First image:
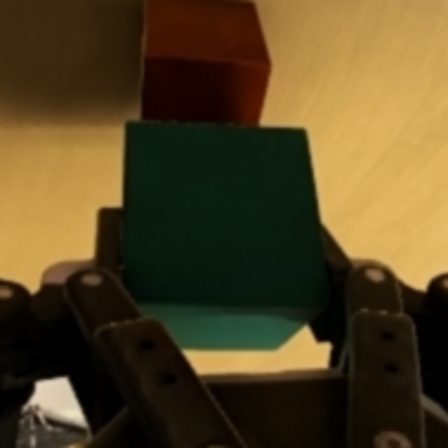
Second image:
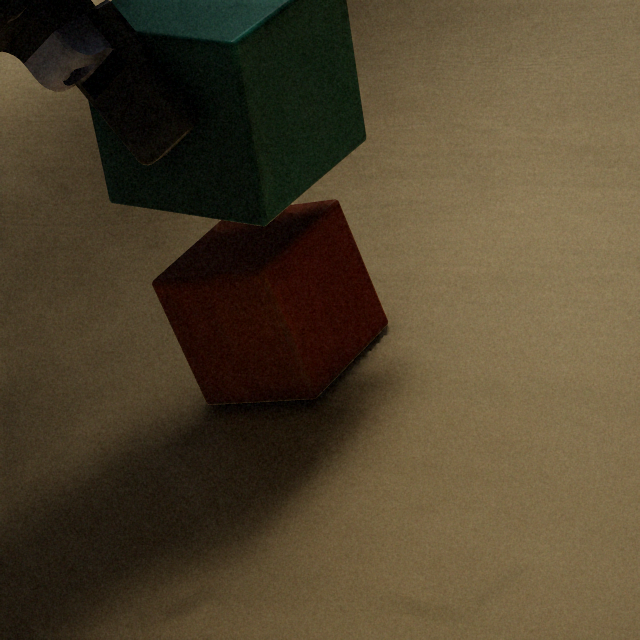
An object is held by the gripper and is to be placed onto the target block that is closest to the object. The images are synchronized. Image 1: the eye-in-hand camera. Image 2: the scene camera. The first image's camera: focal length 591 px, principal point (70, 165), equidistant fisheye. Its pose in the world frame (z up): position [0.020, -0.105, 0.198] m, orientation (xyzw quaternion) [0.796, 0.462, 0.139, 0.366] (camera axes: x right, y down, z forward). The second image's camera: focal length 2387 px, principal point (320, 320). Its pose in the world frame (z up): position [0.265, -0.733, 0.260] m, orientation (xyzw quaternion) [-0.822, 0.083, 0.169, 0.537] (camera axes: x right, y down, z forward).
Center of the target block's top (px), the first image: (202, 109)
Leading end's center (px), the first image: (206, 168)
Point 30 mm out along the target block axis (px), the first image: (207, 178)
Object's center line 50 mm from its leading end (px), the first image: (210, 331)
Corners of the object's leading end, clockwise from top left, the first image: (124, 118), (308, 126), (268, 206), (121, 201)
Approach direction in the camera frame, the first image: [0.12, -0.71, 0.69]
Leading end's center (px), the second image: (239, 172)
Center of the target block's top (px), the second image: (243, 239)
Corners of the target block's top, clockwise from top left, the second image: (147, 282), (229, 210), (340, 196), (260, 271)
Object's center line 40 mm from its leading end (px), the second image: (213, 31)
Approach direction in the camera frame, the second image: [0.37, 0.85, 0.37]
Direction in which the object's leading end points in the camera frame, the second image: [0.15, 0.86, 0.49]
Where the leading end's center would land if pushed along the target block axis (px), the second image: (266, 234)
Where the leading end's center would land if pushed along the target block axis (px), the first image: (203, 126)

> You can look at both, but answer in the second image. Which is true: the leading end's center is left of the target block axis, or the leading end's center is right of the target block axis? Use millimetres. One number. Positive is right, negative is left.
+6.0

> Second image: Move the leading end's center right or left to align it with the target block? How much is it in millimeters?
Left, 6.0 mm

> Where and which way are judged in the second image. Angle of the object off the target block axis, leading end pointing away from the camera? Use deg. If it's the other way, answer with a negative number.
+8.5

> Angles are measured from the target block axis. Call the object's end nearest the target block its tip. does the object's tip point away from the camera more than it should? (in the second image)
yes

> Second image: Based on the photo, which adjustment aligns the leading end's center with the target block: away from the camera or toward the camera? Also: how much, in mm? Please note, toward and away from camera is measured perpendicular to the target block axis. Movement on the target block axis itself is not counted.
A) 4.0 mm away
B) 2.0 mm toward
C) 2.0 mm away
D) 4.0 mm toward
A

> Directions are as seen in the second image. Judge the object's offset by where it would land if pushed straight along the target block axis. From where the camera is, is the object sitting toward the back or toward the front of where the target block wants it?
front

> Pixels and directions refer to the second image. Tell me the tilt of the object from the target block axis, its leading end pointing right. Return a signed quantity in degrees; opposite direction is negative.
-11.5

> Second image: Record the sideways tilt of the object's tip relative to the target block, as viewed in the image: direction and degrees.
Left, 11.5°

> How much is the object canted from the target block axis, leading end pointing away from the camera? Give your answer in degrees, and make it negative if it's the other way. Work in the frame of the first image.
-14.3

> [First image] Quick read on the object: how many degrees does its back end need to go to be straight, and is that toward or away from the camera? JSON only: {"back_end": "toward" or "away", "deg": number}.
{"back_end": "toward", "deg": 14.3}

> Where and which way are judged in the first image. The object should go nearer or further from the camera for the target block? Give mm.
Nearer, 7.2 mm.
